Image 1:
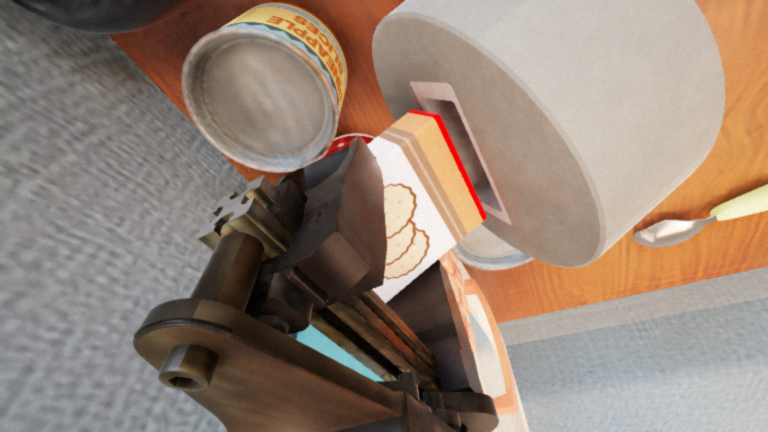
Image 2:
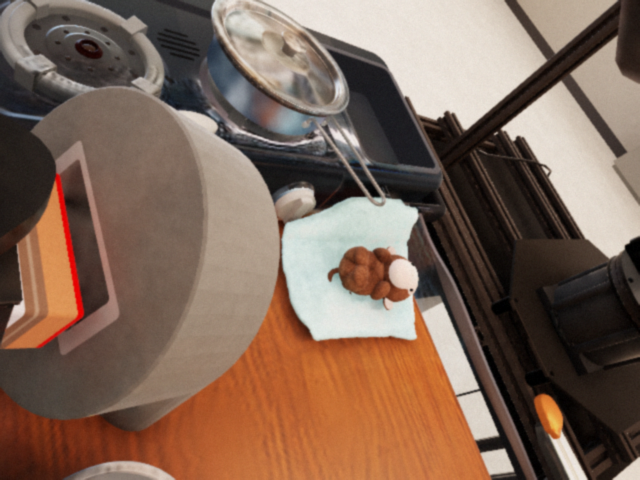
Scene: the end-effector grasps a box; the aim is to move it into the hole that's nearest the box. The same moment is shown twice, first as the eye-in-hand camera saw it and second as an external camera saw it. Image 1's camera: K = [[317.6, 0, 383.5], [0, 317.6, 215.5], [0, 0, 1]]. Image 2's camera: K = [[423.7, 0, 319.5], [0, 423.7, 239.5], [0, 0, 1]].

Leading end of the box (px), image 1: [452, 165]
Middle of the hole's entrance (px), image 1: [464, 158]
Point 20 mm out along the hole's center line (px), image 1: [420, 195]
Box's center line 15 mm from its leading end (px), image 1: [421, 191]
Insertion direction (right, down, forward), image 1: [0.76, -0.65, 0.05]
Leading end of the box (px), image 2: [52, 256]
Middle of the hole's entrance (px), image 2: [71, 242]
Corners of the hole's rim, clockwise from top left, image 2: [38, 189], [79, 158], [110, 304], [62, 333]
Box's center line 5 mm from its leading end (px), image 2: [35, 253]
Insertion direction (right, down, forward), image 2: [0.40, 0.17, 0.90]
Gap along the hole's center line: 3 mm
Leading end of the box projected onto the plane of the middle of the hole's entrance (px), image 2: [61, 258]
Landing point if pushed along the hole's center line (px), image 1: [458, 160]
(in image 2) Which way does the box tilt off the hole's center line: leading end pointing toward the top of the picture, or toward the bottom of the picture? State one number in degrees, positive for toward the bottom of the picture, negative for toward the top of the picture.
1
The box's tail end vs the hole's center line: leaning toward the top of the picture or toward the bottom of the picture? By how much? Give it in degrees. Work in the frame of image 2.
1° up
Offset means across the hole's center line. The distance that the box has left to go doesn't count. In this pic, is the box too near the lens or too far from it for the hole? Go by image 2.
Too far
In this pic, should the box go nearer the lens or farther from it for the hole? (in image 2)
Nearer
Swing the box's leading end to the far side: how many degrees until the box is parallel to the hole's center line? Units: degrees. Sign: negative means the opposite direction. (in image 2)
1
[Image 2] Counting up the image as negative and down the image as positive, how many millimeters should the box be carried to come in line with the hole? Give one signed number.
-5 mm
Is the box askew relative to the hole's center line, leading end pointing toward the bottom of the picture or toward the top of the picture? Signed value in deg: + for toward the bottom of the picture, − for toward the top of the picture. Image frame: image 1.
1
